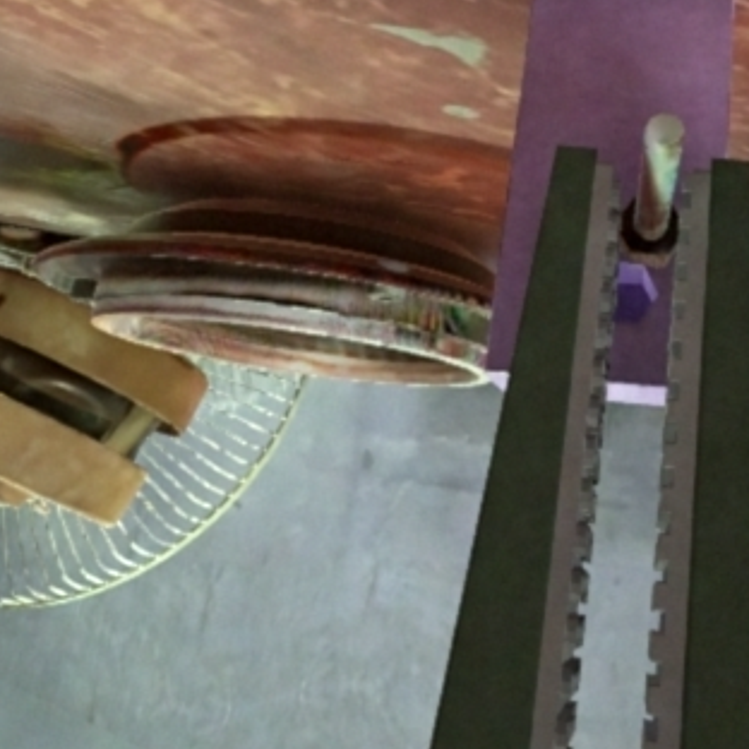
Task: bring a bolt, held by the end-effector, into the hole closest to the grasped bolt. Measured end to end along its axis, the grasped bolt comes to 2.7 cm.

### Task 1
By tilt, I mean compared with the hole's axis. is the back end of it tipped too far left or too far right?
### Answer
right

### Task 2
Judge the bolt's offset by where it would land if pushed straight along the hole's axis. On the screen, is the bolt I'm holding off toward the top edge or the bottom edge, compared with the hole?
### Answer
top

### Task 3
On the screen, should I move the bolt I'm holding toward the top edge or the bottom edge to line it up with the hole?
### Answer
bottom

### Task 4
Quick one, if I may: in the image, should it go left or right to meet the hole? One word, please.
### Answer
left

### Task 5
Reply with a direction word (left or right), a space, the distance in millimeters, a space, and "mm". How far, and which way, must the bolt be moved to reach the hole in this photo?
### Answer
left 4.0 mm

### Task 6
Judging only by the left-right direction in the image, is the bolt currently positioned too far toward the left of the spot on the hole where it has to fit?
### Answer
No

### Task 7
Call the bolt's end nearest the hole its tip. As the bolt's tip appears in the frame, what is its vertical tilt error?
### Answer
Tip tilted down

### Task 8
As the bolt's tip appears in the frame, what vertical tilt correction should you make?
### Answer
Tip tilted up
